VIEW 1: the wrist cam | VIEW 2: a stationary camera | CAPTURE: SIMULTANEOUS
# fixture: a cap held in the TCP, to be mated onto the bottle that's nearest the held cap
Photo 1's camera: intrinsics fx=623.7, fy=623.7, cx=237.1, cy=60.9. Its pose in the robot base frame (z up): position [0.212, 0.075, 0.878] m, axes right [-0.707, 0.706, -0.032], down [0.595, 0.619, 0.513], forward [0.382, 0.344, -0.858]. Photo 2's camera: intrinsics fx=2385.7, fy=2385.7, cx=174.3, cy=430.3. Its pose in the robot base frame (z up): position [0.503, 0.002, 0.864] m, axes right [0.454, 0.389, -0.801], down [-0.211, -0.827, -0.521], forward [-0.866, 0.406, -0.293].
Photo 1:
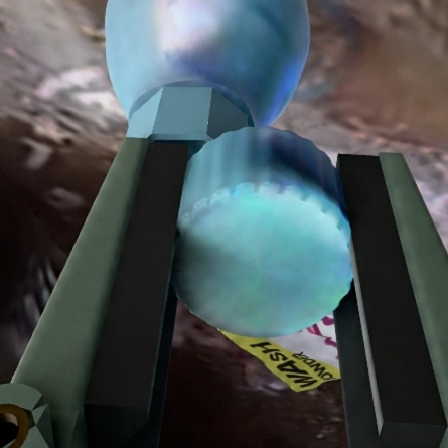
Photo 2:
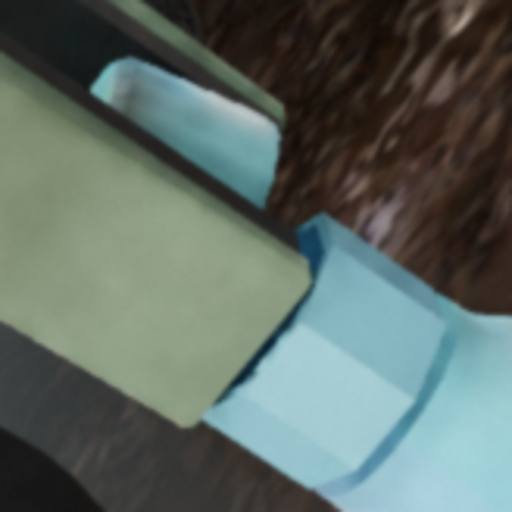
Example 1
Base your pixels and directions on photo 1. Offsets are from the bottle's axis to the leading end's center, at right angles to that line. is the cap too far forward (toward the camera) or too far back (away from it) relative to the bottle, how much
too far forward, 1.7 mm
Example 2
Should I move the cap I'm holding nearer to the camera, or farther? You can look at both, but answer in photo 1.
I should move it farther.
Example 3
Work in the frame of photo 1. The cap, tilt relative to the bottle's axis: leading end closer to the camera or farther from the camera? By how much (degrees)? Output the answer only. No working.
10° farther
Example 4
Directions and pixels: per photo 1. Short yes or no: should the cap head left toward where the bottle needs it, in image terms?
Yes
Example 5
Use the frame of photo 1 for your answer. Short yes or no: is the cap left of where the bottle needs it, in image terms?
No
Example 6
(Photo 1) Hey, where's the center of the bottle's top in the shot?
[183, 184]
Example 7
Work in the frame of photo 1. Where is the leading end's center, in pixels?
[260, 199]
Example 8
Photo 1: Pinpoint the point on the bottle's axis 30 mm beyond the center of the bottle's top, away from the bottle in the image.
[162, 315]
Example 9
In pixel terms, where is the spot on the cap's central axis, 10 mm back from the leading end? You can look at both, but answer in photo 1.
[260, 231]
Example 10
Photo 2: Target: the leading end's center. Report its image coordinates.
[216, 246]
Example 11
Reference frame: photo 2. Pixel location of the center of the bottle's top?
[259, 313]
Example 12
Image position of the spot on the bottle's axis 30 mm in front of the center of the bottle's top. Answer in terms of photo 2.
[39, 163]
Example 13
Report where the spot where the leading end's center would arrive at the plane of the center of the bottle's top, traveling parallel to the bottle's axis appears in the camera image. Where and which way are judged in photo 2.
[246, 266]
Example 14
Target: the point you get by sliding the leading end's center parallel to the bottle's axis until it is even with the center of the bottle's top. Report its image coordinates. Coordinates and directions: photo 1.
[260, 183]
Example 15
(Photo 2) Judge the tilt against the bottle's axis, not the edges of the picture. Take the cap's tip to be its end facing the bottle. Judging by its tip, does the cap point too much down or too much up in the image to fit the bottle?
up
